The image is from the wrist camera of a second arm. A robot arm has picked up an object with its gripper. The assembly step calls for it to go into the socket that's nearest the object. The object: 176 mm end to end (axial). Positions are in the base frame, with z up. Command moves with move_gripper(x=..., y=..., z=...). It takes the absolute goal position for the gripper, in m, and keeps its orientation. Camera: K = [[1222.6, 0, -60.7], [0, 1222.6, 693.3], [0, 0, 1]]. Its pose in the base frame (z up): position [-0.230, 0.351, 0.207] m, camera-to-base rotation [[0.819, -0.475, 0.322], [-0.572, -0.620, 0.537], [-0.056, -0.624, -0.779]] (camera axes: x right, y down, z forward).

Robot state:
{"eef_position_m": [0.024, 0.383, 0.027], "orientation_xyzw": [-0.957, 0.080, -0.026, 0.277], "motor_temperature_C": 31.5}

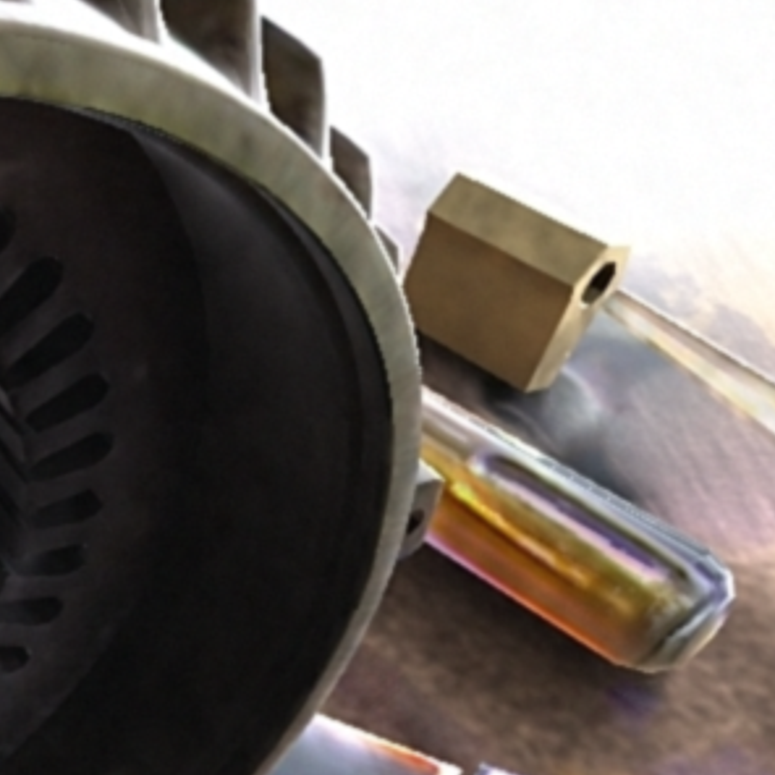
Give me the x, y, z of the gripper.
[0.024, 0.383, 0.027]

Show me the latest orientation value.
[-0.957, 0.080, -0.026, 0.277]
